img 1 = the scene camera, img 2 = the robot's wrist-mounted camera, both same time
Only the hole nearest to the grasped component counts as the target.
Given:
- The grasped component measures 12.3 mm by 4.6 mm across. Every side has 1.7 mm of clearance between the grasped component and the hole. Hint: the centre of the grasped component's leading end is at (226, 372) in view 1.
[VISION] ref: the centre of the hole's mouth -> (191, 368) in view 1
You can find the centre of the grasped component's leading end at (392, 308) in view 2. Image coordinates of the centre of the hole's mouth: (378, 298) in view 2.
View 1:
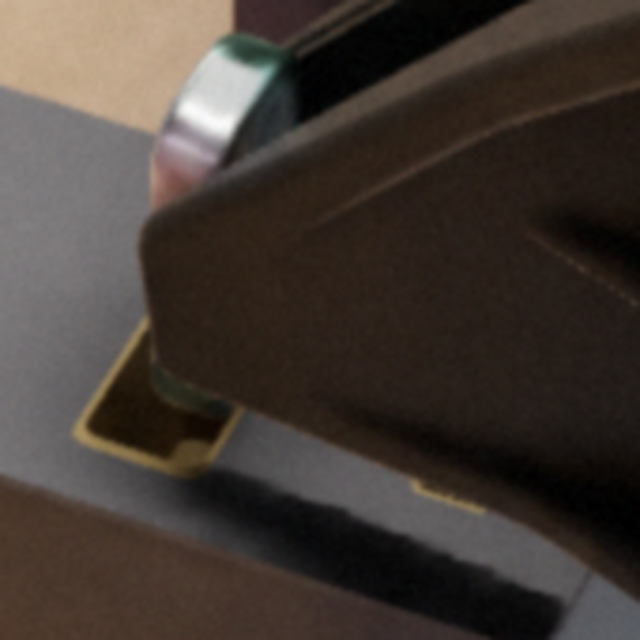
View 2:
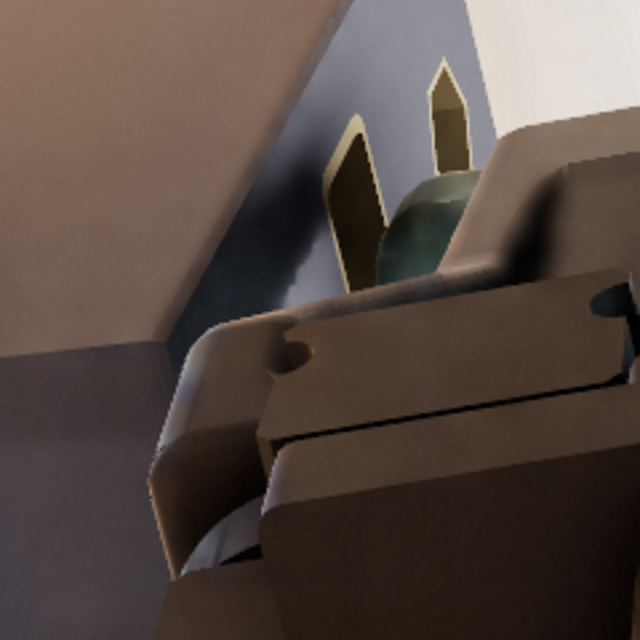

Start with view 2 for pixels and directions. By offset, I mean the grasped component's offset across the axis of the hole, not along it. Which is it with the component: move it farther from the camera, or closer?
Move it farther from the camera, 3 mm.
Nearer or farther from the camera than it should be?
nearer
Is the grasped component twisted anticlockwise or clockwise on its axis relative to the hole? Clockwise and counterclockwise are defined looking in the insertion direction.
Clockwise
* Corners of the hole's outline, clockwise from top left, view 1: (184, 268), (301, 306), (197, 471), (79, 431)
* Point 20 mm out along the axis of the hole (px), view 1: (192, 139)
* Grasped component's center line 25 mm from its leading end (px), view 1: (226, 84)
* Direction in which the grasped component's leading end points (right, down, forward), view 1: [-0.01, 0.69, 0.72]
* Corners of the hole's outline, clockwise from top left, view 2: (360, 124), (427, 395), (395, 474), (325, 194)
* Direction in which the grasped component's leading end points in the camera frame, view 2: [-0.97, 0.15, 0.21]
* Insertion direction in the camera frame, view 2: [-0.97, 0.14, 0.21]
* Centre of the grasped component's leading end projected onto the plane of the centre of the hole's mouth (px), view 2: (363, 311)
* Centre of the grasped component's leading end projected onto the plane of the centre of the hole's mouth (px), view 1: (226, 388)
